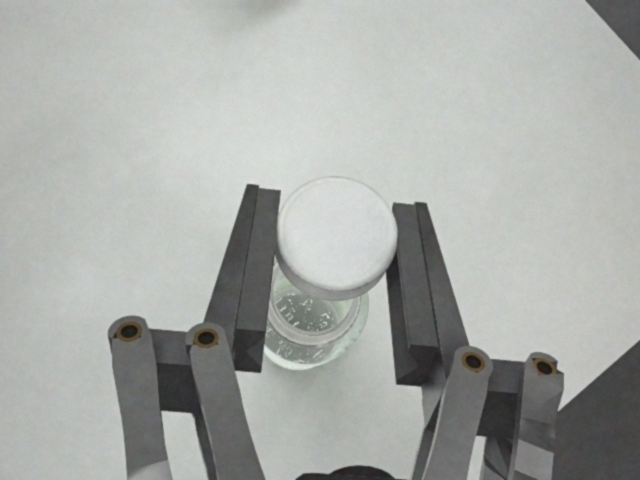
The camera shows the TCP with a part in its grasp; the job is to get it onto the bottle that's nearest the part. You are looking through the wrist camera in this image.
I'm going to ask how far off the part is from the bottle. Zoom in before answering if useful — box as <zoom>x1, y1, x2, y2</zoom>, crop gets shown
<zoom>170, 110, 440, 380</zoom>
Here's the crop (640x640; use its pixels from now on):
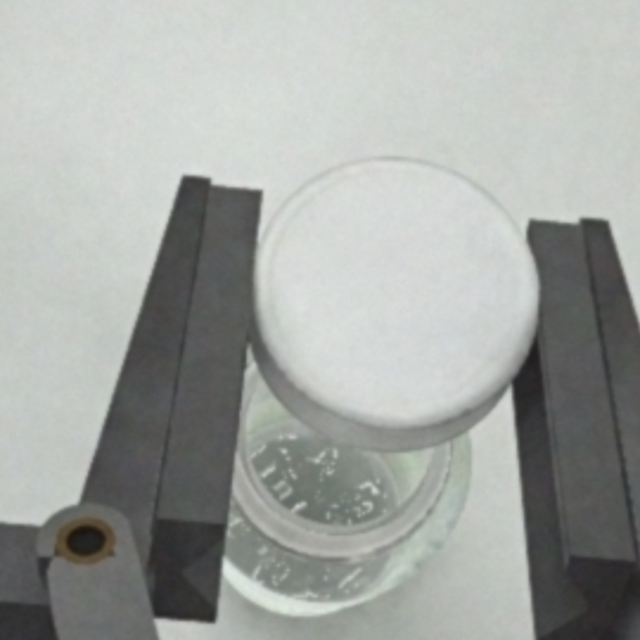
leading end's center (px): (386, 316)

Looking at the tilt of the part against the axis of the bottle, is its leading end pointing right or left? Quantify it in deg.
1.1 degrees left

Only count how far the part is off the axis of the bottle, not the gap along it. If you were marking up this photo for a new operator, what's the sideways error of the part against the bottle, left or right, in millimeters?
Right, 4.6 mm

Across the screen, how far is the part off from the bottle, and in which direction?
4.6 mm to the right
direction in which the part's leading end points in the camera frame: [-0.09, 0.33, 0.94]
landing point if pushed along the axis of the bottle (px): (368, 360)
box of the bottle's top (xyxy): [236, 328, 444, 535]
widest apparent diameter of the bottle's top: 211 px
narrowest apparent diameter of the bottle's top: 207 px
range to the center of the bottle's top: 22.2 cm
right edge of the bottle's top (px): (445, 431)

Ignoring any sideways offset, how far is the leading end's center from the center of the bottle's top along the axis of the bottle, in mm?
Hard to tell from nearly end-on: roughly 26 to 49 mm. A side view would settle it.

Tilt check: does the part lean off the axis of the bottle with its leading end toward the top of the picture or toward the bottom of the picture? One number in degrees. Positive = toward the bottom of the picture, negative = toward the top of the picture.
5.5

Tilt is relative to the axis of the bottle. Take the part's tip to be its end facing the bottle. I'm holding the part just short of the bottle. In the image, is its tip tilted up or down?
Down
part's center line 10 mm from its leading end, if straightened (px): (393, 299)

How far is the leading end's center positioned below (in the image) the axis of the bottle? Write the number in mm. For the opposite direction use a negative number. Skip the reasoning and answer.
-11.9

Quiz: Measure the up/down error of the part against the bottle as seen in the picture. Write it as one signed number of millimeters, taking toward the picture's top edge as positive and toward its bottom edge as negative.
+11.9 mm
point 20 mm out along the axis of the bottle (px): (349, 410)
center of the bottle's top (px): (340, 429)
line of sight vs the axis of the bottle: 9.1 degrees
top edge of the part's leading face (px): (384, 187)
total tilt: 5.6 degrees
